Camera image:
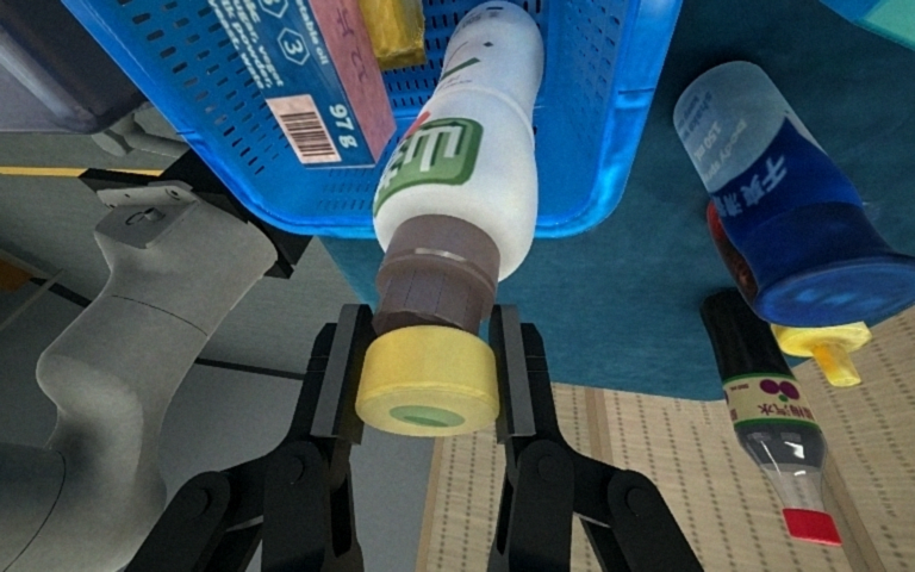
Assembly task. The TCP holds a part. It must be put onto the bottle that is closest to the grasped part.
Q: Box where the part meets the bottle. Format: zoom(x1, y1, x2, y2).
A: zoom(350, 230, 580, 460)
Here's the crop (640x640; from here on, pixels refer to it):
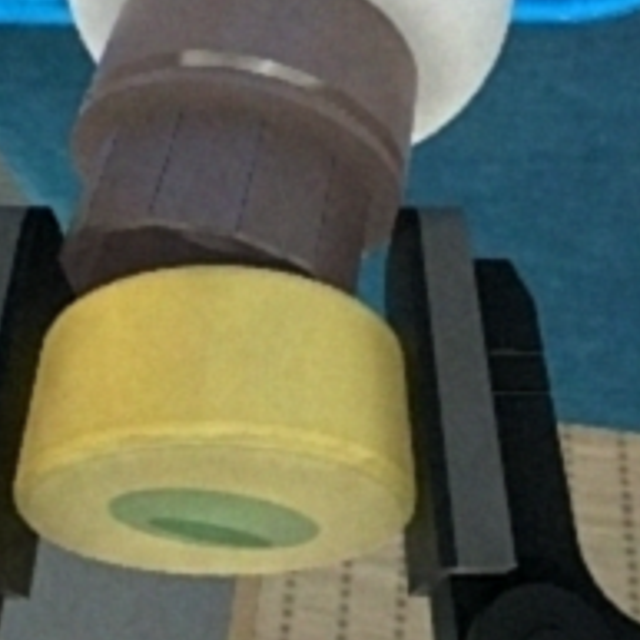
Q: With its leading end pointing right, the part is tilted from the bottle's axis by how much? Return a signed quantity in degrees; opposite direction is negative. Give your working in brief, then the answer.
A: Leading end at [225, 358]
10 mm back along its center line: [220, 444]
If it were straight, that would be at [205, 446]
The difference has a component of 14.6 px right
At about 9.36 px/mm, that's 14.6 / 9.36 = 1.6 mm
Its tail end leans asin(1.6 / 10) = 9° that way, so its leading end points left
So: -9
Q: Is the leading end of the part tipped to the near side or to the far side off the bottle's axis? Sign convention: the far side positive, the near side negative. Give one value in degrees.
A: 8
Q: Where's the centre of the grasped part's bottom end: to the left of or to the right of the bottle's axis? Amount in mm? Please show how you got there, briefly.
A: Leading end at [225, 358], bottle at [206, 297]
Gap along the axis ≈ 5.4 mm
Pushed straight on, it lands at [235, 315]
Its miss has a component of 32.9 px right
Scale that way ≈ 8.64 px/mm
Offset = 32.9 / 8.64 = 3.8 mm
So: Right, 3.8 mm
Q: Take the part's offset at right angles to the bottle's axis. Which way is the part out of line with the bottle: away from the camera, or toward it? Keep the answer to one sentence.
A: It is out of line away from the camera.
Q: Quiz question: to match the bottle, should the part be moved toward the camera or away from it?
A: Toward it
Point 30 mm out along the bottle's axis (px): [133, 582]
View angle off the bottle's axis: 66 deg
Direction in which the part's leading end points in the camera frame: [-0.01, -0.76, 0.65]
